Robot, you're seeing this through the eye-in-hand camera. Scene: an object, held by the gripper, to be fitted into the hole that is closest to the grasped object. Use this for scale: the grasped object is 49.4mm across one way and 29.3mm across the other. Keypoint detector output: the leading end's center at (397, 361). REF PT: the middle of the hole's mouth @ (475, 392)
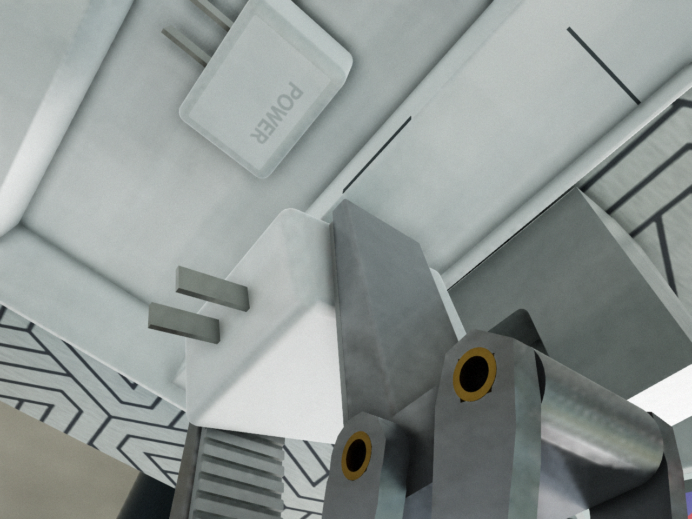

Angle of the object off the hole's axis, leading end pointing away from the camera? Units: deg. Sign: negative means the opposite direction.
+6.3
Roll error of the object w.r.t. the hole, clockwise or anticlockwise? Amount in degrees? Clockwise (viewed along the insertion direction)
0.1 degrees clockwise
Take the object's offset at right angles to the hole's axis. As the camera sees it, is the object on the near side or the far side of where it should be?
the near side
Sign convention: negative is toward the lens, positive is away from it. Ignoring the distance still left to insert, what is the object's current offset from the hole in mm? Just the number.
-4
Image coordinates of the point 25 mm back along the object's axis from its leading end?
(327, 342)
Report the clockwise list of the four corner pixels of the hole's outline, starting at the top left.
(407, 389), (524, 304), (568, 396), (426, 481)
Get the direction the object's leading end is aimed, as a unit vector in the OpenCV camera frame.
[0.76, 0.30, 0.57]
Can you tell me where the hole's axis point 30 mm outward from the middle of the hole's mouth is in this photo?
(408, 360)
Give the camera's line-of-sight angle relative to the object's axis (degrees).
46.4
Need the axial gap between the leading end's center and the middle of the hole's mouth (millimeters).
37
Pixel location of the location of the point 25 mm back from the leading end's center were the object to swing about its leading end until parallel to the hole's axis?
(326, 328)
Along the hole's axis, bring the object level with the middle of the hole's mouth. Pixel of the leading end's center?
(483, 401)
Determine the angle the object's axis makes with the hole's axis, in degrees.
9.4
